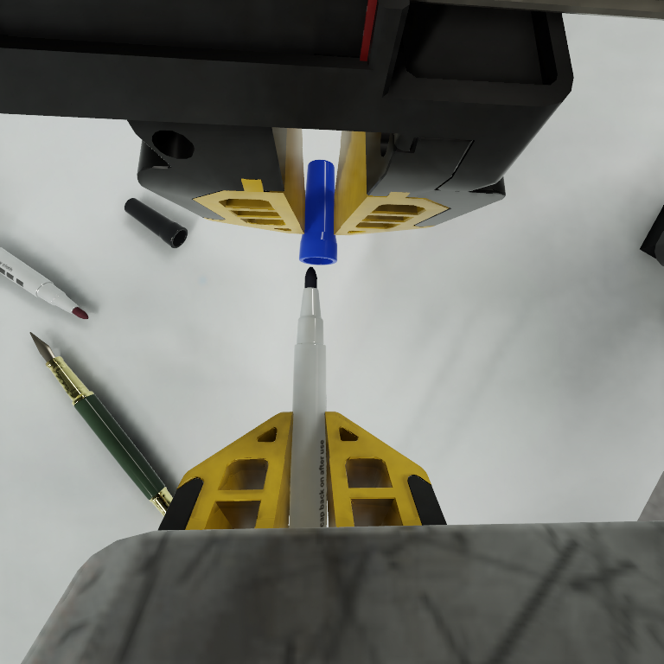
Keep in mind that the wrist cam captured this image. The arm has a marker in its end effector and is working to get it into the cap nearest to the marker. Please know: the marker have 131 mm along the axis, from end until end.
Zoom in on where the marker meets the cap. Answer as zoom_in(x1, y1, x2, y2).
zoom_in(250, 240, 370, 360)
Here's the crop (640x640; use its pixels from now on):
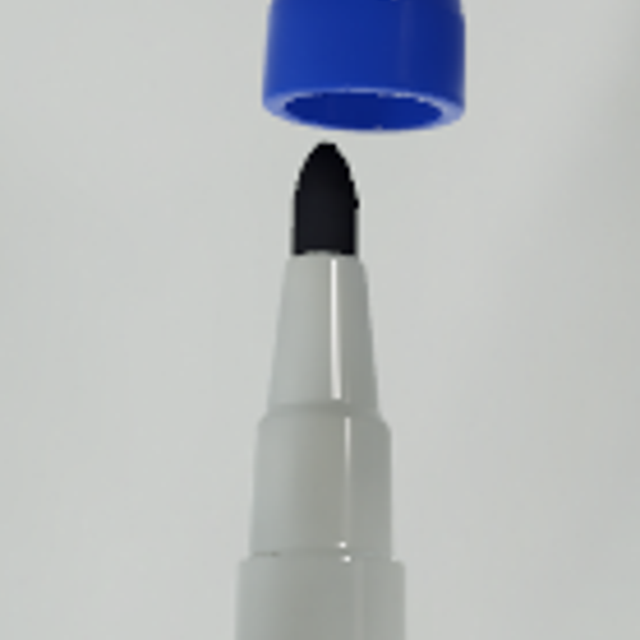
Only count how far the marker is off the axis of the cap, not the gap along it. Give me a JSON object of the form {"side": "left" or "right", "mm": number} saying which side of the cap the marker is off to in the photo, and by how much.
{"side": "left", "mm": 2.5}
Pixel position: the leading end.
[326, 143]
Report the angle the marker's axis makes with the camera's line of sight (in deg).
69.7°
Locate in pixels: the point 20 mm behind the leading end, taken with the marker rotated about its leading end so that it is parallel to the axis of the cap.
[316, 434]
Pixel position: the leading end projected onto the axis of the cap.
[362, 137]
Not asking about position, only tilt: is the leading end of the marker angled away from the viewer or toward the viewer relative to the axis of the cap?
away
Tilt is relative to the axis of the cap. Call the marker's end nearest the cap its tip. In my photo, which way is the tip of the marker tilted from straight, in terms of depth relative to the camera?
Away from the camera
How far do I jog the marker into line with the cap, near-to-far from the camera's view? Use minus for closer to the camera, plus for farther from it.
-2.3 mm
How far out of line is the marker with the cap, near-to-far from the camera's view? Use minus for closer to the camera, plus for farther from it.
+2.3 mm
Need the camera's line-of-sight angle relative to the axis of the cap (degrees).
77.3°
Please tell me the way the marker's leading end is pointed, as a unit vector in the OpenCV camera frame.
[0.00, -0.98, 0.17]
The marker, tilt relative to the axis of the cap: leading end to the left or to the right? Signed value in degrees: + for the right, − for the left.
-1.2
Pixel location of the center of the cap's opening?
[363, 112]
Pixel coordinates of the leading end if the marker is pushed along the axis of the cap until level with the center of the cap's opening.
[326, 118]
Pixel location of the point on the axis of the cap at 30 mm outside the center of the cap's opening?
[349, 557]
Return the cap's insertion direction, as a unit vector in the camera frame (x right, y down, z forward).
[0.03, -1.00, 0.03]
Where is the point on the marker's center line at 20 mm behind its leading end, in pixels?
[322, 429]
